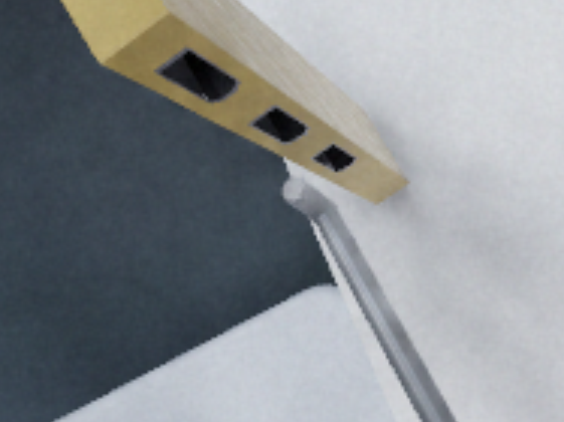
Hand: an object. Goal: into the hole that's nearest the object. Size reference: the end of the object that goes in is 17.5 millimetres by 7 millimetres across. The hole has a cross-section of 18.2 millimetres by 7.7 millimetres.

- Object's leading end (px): [307, 193]
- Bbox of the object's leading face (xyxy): [281, 173, 330, 210]
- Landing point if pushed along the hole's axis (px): [279, 146]
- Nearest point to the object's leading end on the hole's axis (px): [312, 175]
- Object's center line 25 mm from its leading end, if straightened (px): [354, 269]

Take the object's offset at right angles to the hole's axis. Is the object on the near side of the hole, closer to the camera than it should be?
No

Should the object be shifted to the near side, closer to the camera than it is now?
Yes

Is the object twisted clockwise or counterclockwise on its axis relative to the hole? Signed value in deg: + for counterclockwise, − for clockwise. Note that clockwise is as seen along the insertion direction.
0

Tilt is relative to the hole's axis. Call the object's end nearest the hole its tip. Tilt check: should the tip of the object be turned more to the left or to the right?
left

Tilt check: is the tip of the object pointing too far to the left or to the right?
right

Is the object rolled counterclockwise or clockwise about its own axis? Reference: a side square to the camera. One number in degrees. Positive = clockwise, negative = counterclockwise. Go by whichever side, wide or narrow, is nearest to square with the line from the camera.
-18

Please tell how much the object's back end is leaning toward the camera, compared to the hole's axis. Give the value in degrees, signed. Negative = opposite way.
18

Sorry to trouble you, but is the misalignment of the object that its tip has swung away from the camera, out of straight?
Yes
